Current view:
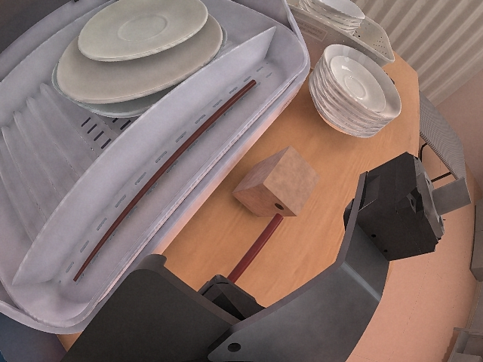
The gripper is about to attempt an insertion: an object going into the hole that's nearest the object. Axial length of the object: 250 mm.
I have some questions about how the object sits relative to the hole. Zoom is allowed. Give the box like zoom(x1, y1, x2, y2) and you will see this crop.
zoom(230, 170, 330, 270)
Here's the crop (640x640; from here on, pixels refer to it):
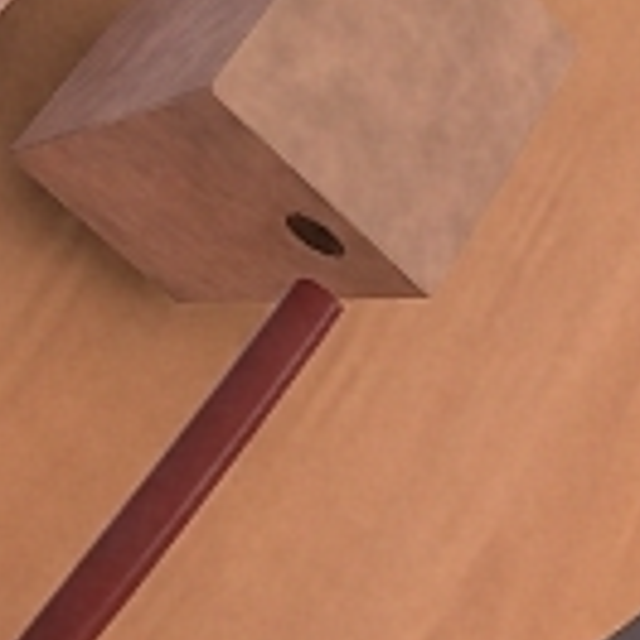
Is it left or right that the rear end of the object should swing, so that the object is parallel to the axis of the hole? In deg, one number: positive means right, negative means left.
2
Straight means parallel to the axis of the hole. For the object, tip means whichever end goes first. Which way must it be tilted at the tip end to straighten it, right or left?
left
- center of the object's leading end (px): (319, 295)
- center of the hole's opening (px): (315, 235)
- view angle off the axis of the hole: 69°
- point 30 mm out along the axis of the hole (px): (164, 451)
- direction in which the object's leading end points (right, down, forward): [0.61, -0.72, 0.34]
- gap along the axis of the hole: 6.4 mm
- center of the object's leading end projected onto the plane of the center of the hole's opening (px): (349, 250)
